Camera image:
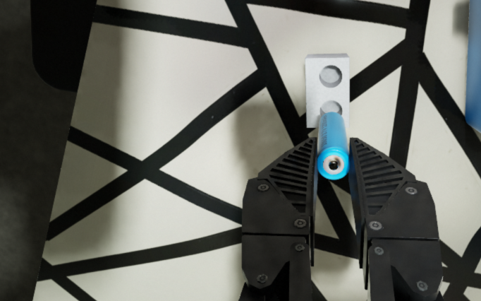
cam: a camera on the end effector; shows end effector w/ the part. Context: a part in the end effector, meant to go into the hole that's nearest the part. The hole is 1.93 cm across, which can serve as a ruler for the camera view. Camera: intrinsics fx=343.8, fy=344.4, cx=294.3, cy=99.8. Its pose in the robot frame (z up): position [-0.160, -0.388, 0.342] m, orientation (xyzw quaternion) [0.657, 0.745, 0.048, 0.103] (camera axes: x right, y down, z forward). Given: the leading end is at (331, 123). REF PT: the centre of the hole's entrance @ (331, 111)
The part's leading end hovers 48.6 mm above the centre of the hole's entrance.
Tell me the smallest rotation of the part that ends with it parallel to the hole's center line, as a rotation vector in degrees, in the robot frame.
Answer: [0, -3, 0]
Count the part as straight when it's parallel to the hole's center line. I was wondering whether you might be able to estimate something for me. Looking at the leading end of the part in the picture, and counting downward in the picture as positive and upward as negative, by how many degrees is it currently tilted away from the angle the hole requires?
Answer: -3°
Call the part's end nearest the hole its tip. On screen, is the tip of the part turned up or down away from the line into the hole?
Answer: up
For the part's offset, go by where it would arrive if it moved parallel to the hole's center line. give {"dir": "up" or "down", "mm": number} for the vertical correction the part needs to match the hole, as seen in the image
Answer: {"dir": "down", "mm": 2.8}
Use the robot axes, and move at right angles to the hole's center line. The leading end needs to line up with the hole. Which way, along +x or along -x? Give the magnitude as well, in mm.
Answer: 2.8 mm +x
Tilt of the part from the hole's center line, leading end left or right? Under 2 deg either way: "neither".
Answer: neither
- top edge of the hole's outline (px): (331, 100)
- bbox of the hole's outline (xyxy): [319, 100, 342, 122]
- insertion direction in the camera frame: [0.09, -0.21, 0.97]
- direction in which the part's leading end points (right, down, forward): [0.09, -0.27, 0.96]
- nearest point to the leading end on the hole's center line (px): (331, 127)
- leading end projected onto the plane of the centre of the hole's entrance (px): (330, 108)
